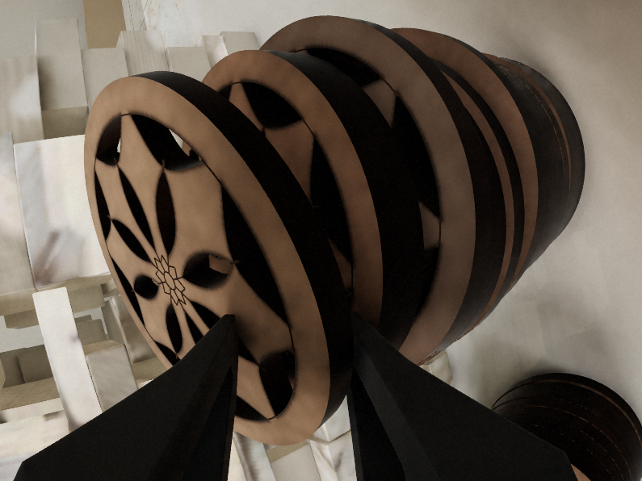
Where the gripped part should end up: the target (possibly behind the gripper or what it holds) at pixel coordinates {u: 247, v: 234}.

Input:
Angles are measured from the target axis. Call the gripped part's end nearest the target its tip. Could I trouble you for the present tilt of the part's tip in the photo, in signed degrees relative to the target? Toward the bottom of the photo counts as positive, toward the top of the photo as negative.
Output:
-12°
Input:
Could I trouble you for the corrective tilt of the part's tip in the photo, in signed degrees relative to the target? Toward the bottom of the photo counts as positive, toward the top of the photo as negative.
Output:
+12°
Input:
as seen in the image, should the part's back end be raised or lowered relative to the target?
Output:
it should be raised.
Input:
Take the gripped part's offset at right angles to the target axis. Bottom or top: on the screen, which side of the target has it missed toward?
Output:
bottom
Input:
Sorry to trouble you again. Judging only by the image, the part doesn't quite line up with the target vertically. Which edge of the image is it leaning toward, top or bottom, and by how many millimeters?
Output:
Bottom, 7 mm
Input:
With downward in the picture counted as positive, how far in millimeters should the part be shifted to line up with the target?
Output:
-7 mm
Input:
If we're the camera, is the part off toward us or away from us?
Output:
toward us
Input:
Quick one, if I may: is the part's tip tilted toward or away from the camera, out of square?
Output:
Away
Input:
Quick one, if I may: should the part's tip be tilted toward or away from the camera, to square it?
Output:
Toward
